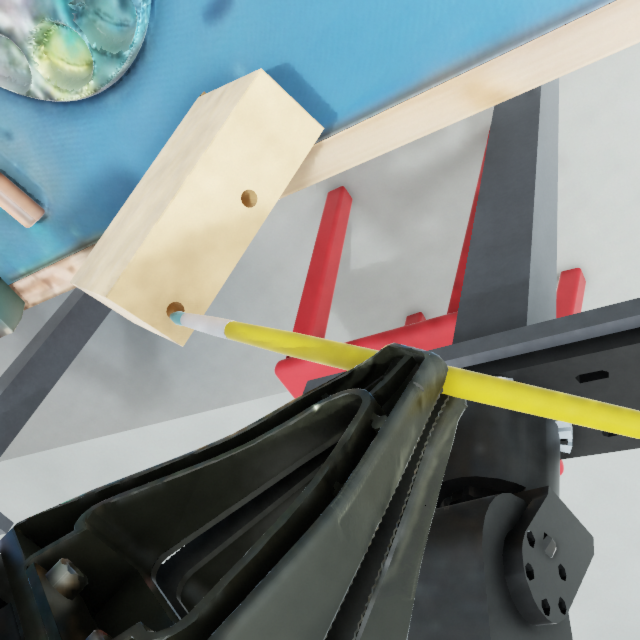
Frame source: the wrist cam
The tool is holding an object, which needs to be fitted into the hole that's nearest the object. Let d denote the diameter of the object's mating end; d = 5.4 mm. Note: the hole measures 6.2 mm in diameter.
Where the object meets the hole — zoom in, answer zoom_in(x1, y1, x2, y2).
zoom_in(140, 270, 240, 370)
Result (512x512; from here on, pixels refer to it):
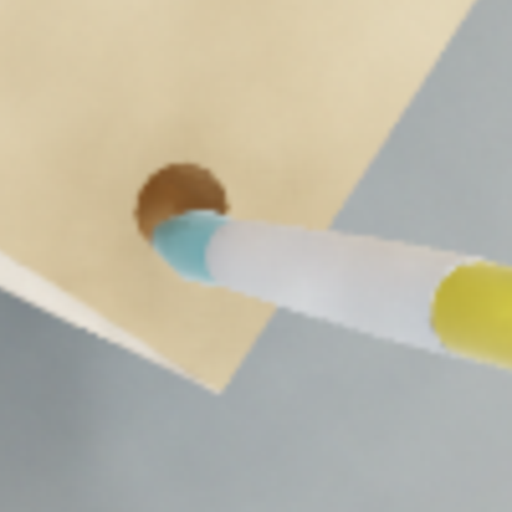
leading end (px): [165, 237]
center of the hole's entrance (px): [182, 210]
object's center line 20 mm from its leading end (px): [292, 267]
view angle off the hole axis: 19°
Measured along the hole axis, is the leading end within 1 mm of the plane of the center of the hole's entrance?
no
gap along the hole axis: 3.1 mm
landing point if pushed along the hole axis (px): [150, 232]
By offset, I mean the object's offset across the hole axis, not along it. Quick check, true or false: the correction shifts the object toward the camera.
False
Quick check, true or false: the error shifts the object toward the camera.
True
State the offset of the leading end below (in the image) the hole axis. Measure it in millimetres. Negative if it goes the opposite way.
2.0
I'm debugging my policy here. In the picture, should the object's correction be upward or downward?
Upward
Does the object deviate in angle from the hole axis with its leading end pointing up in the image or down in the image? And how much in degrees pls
3° down
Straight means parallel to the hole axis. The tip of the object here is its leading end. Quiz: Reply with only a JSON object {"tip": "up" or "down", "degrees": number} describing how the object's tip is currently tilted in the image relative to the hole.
{"tip": "down", "degrees": 3}
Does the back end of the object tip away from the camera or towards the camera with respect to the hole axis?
away
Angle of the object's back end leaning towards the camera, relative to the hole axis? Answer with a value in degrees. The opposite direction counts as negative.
-3
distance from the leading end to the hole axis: 2.5 mm
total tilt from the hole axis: 4°
